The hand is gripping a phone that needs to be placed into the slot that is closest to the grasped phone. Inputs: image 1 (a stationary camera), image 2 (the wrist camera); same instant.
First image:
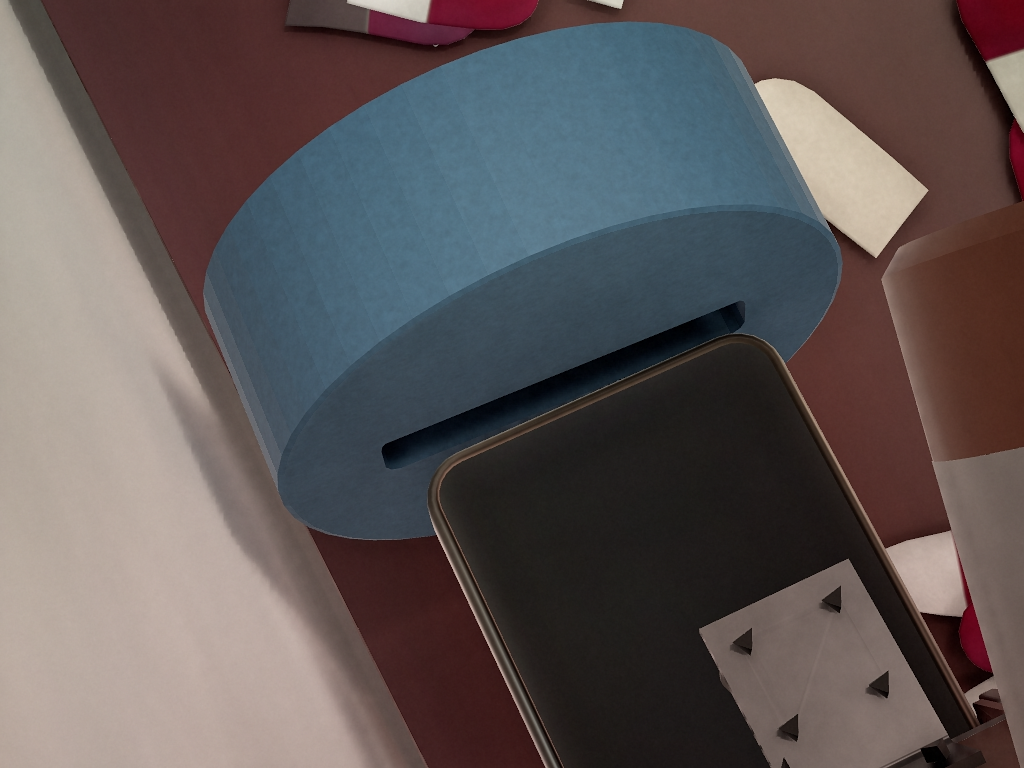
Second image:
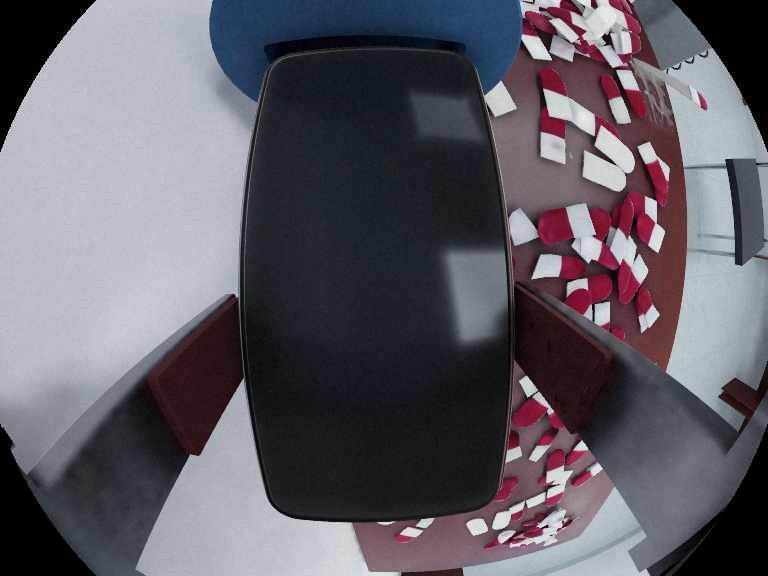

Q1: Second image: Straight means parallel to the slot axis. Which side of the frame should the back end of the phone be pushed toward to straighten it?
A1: Left
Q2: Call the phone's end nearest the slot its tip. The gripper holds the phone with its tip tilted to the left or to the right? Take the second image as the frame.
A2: The tip is tilted to the left.
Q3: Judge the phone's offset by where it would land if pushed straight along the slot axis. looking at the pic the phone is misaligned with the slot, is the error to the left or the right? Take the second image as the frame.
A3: to the right
